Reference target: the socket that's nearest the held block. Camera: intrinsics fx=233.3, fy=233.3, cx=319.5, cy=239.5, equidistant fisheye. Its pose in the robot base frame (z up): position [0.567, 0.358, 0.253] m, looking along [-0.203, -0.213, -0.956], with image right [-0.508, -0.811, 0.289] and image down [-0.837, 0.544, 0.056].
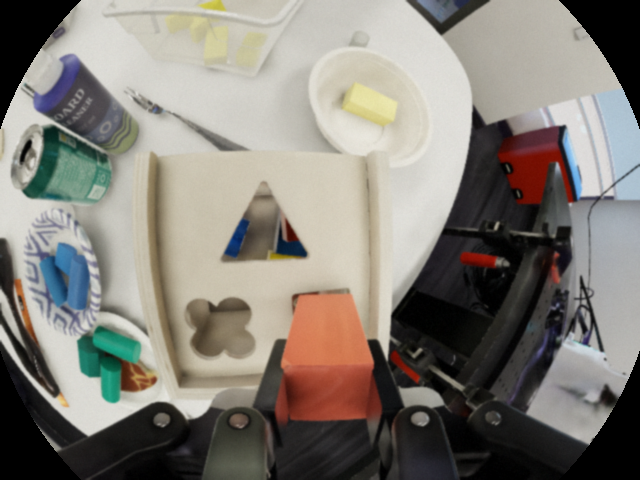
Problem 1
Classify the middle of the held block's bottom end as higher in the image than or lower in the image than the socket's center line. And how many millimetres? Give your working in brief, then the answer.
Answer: Leading end at [326, 317], socket at [322, 319]
Gap along the axis ≈ 7.8 mm
Pushed straight in, it lands at [322, 312]
Its miss has a component of 6.4 px up in the image
Scale that way ≈ 1.55 px/mm
Offset = 6.4 / 1.55 = 4.1 mm
So: 4.1 mm higher
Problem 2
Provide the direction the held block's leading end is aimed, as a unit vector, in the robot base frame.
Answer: [-0.08, -0.30, -0.95]
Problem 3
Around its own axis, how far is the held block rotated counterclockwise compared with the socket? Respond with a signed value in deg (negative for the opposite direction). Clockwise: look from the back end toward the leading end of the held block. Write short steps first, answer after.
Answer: Across its leading end, its midline runs from [300, 318] to [352, 316]
Matched to the socket, that would run from [300, 317] to [352, 316]
So it's rolled about 1° counterclockwise
So: +1
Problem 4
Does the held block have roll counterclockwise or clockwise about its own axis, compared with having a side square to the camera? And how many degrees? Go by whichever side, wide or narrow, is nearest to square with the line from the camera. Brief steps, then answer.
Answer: Across its leading end, its midline runs from [300, 318] to [352, 316]
Square to the camera, that would run from [300, 318] to [352, 316]
So it's rolled about 0°
So: 0°
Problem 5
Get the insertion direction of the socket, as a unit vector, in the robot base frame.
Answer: [0.00, 0.00, -1.00]
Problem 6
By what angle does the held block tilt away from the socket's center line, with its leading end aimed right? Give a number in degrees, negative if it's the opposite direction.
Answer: +17
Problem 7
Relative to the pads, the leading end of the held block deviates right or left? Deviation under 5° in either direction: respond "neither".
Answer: neither
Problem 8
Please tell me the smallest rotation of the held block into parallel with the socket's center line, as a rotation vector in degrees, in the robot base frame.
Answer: [17, -5, 0]
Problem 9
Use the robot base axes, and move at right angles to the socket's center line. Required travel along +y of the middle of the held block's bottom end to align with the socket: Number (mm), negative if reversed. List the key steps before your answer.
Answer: Move right ≈ 0.4 mm, along [-0.53, -0.85, 0.00]
Move down in the image ≈ 4.1 mm, along [-0.85, 0.53, 0.00]
y: 0.4 × -0.85 + 4.1 × 0.53 = 1.8 mm
So: +1.8
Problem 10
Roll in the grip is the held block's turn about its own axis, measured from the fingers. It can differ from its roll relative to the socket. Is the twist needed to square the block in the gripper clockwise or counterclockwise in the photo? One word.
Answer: clockwise
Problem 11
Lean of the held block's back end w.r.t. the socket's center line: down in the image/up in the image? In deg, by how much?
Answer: 5° down
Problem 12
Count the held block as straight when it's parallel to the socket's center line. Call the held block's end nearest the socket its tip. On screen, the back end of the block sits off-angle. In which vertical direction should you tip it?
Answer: Up
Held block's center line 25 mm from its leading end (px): [327, 342]
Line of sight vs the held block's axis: 28°
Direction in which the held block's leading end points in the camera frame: [0.01, -0.15, 0.99]
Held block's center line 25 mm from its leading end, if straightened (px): [343, 336]
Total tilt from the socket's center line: 18°
